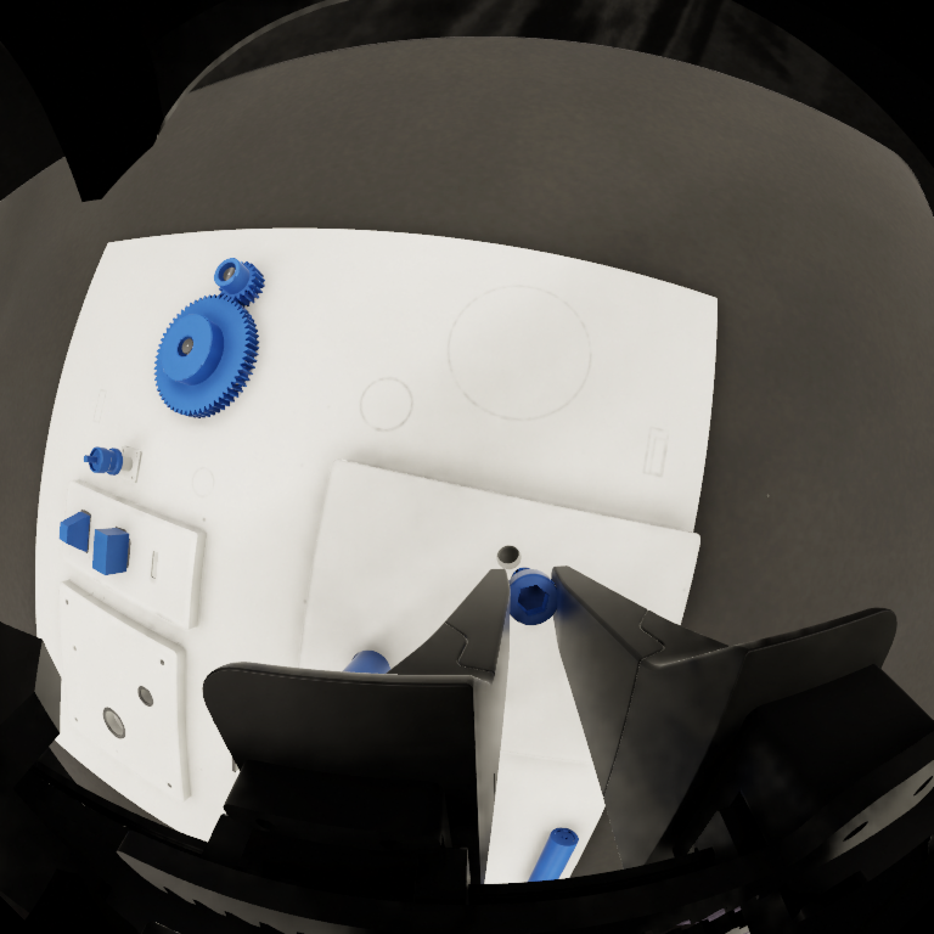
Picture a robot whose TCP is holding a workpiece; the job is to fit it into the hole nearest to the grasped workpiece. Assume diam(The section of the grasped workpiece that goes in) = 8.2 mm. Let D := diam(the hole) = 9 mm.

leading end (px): [523, 580]
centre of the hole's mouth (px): [508, 557]
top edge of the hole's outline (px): [509, 545]
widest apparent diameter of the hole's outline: 24 px
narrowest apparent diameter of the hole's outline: 23 px
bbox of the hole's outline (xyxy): [496, 545, 520, 569]
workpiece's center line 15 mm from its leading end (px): [527, 589]
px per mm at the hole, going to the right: 2.7
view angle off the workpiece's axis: 10 degrees
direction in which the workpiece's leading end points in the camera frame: [0.06, 0.09, 0.99]
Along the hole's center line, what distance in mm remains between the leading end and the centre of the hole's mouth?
Can't tell exactly when looking along the axis: about 19 to 37 mm. A side view would settle it.
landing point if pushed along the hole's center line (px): [518, 563]
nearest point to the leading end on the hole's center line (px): [511, 572]
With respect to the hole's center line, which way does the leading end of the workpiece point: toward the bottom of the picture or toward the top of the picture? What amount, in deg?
1 degree down
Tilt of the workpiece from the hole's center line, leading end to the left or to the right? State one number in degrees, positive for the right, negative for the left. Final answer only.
-1
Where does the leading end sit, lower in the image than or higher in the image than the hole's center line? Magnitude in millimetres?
2 mm lower
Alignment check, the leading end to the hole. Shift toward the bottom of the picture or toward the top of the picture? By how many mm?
2 mm up
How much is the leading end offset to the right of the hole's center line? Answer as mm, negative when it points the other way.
4
